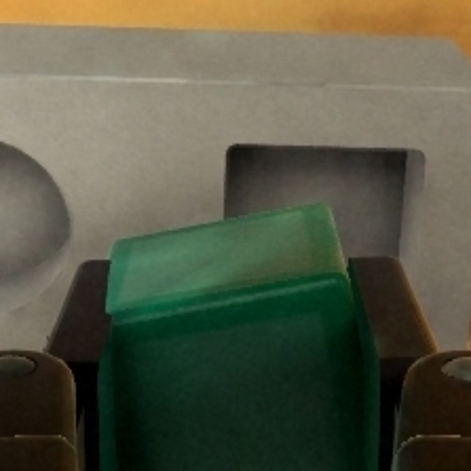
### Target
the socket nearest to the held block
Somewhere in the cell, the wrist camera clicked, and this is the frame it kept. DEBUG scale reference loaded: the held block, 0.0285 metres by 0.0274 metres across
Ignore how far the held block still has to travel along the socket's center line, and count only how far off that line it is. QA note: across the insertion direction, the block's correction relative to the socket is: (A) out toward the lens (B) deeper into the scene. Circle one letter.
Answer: B

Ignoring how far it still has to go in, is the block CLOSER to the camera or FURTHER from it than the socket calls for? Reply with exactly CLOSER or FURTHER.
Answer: CLOSER

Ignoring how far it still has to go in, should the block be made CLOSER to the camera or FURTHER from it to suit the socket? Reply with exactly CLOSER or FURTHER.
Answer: FURTHER

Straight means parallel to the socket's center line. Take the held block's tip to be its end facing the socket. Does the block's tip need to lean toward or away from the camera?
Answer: It needs to lean toward the camera.

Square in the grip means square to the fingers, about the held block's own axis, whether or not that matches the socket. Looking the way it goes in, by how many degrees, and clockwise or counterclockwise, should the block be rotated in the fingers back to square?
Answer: It should be rotated 11° clockwise back to square.

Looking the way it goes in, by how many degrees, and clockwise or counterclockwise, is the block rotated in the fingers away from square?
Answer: It's rotated 11° counterclockwise away from square.

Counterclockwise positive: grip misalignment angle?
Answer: +11°

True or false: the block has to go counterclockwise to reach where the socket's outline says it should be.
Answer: False.

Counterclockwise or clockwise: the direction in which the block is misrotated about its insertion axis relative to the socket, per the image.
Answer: counterclockwise

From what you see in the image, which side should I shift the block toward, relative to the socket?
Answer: The right

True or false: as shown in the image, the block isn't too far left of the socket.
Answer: False
